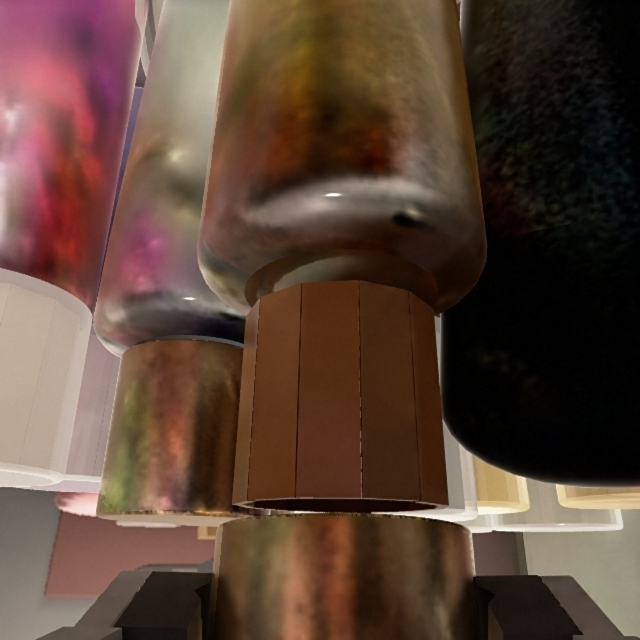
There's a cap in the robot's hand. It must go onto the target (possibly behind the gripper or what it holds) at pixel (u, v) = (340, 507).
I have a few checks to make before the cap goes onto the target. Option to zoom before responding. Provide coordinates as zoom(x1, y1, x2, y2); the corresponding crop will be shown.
zoom(160, 270, 530, 640)
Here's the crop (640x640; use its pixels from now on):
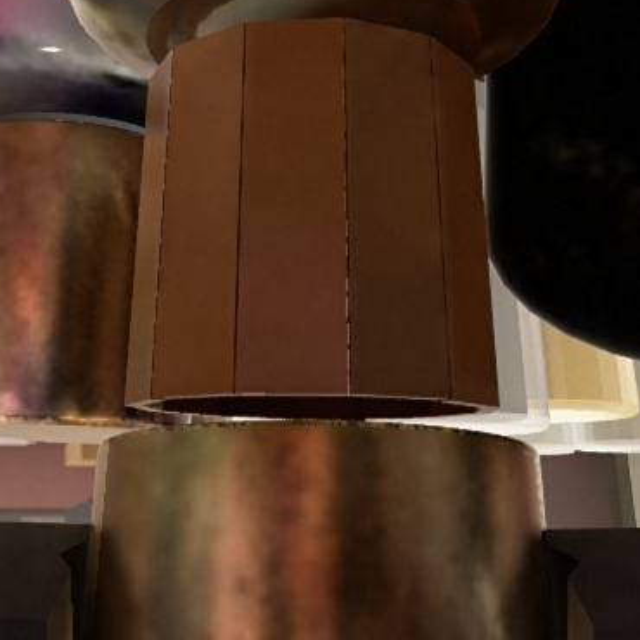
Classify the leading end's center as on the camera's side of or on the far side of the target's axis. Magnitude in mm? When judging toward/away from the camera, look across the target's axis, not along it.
Hard to tell from this view: somewhere between 5 mm to the camera's side and 5 mm to the far side. A closer look or another angle would help.
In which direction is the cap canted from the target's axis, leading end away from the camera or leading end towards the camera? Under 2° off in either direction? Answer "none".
Away
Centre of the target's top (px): (312, 411)
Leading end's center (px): (316, 452)
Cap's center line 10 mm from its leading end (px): (316, 574)
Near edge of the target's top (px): (312, 395)
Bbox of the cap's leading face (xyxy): [98, 418, 537, 474]
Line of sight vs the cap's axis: 83.3°
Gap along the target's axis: 4 mm
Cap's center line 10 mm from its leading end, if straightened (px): (317, 574)
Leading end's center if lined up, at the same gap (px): (313, 451)
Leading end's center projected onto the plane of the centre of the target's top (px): (316, 412)
